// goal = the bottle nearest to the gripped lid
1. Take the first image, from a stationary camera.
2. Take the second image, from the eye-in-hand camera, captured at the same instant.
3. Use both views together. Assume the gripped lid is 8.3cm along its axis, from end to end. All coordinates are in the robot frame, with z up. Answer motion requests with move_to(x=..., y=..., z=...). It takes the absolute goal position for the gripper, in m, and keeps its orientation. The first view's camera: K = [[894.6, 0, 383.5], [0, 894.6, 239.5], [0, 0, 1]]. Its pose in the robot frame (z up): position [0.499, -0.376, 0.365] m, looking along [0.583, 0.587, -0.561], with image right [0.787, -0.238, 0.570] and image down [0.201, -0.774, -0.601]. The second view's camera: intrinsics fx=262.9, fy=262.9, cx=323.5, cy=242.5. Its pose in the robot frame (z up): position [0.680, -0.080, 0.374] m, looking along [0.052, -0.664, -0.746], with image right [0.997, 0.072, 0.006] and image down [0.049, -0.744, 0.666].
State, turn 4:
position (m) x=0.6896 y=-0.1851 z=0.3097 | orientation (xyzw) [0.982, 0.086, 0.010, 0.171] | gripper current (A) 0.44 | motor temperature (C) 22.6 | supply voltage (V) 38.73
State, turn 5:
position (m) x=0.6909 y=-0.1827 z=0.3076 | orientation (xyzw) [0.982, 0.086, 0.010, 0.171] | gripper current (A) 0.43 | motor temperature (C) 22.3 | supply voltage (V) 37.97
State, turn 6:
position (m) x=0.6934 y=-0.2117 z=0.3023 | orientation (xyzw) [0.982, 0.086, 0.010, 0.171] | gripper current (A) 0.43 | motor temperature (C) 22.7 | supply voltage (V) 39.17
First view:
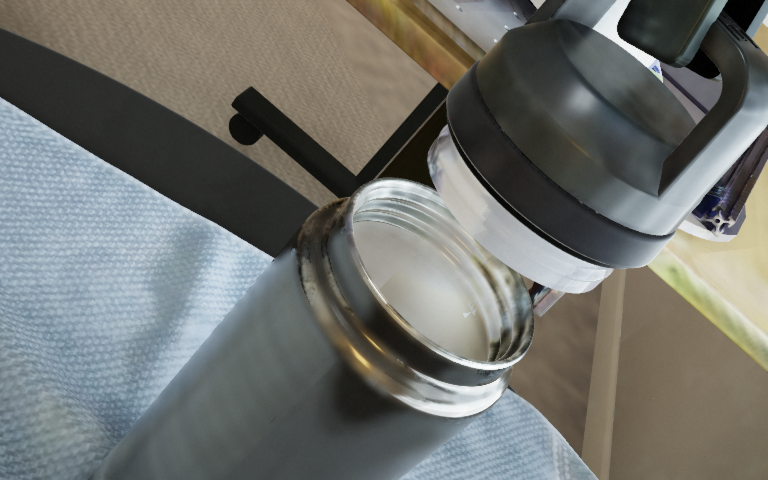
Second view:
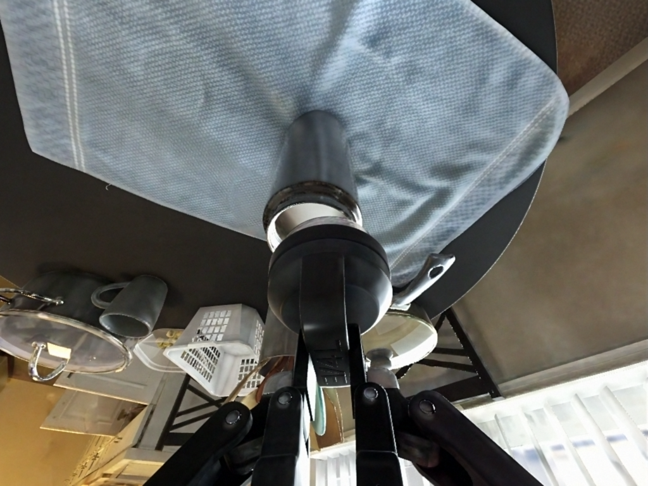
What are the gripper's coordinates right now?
x=0.6934 y=-0.2117 z=0.3023
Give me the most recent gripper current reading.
0.43 A
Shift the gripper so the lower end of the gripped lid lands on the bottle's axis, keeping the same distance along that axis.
move_to(x=0.6810, y=-0.2187, z=0.3023)
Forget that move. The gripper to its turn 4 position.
move_to(x=0.6896, y=-0.1851, z=0.3097)
